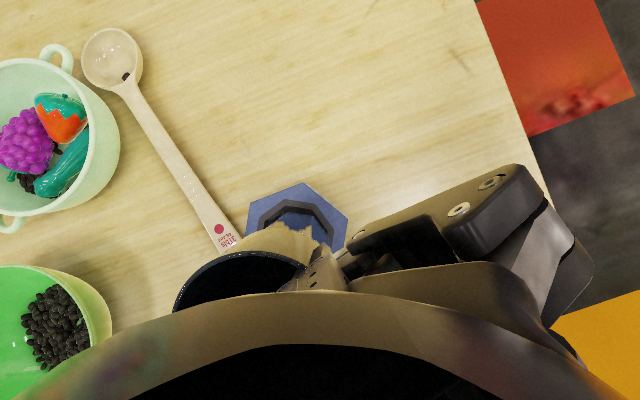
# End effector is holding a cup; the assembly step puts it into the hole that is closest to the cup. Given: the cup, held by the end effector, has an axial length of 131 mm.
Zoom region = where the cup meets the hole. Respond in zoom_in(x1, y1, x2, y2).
zoom_in(230, 160, 390, 320)
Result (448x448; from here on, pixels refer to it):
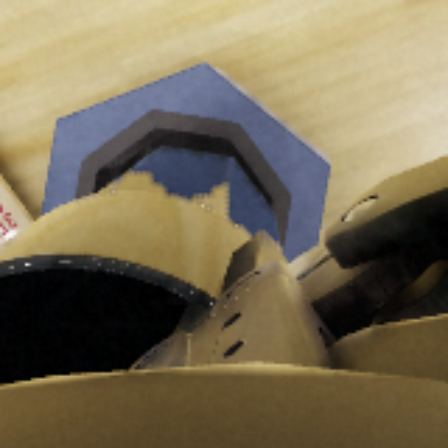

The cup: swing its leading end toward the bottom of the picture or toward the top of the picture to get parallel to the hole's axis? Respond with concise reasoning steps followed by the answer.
Leading end at (186, 232)
50 mm back along its center line: (159, 296)
If it were straight, that would be at (153, 259)
The difference has a component of 37.2 px toward the bottom of the picture
At about 4.13 px/mm, that's 37.2 / 4.13 = 9.0 mm
Its tail end leans asin(9.0 / 50) = 10° that way, so its leading end points toward the top of the picture
Answer: Down

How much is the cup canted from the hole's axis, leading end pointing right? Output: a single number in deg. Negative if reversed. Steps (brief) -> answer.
Leading end at (186, 232)
50 mm back along its center line: (159, 296)
If it were straight, that would be at (153, 259)
The difference has a component of 5.4 px right
At about 4.07 px/mm, that's 5.4 / 4.07 = 1.3 mm
Its tail end leans asin(1.3 / 50) = 1° that way, so its leading end points left
Answer: -1

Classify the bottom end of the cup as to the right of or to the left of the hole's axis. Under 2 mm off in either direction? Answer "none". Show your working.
Leading end at (186, 232), hole at (178, 222)
Gap along the axis ≈ 23.0 mm
Pushed straight in, it lands at (197, 222)
Its miss has a component of 18.5 px right
Scale that way ≈ 3.04 px/mm
Offset = 18.5 / 3.04 = 6.1 mm
Answer: Right

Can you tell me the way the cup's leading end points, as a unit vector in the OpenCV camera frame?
[0.05, -0.17, 0.98]

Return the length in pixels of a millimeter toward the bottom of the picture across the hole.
3.1

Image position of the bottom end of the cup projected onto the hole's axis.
(165, 231)
